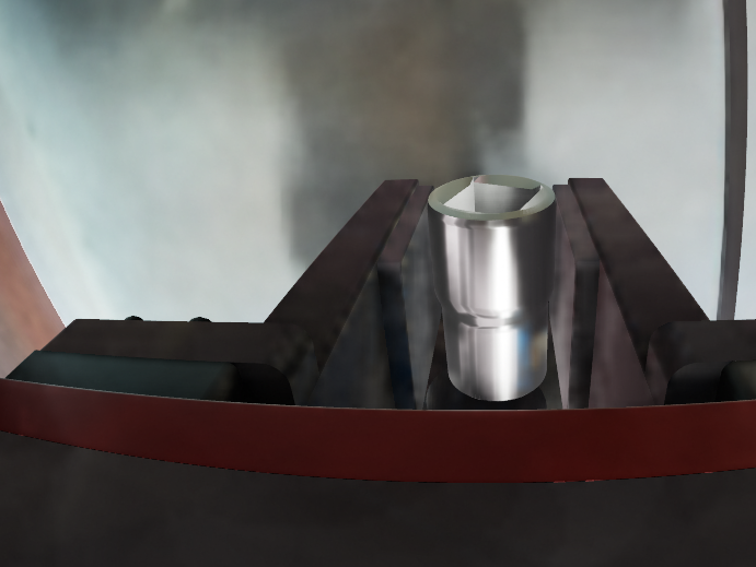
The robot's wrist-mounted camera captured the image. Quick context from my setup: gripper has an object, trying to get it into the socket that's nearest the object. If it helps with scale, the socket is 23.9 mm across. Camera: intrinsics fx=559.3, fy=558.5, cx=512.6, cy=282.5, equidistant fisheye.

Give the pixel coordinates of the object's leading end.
[497, 371]
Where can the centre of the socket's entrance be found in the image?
[486, 401]
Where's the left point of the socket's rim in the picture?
[427, 391]
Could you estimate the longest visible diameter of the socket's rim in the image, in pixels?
121 px
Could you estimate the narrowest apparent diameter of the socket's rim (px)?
85 px
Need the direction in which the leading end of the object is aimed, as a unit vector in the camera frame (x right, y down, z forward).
[0.01, 0.87, 0.49]
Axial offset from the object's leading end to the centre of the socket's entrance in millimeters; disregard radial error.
3.2 mm
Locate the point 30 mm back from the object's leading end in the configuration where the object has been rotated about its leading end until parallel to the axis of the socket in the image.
[517, 241]
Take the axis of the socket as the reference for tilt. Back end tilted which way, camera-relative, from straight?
Away from the camera.
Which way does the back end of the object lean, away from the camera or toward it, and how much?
Away from the camera, 3 degrees.
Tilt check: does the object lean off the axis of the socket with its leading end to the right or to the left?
right
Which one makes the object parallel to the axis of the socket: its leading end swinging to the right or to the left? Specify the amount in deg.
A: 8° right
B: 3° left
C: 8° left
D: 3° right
C
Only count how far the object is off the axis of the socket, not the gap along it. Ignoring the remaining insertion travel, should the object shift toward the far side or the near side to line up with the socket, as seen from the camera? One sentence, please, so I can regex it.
It should shift toward the near side.
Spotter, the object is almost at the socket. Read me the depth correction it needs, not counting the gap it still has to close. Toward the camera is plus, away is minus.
+5.7 mm
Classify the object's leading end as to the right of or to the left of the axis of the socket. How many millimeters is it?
right, 1.2 mm
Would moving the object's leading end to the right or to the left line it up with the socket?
left
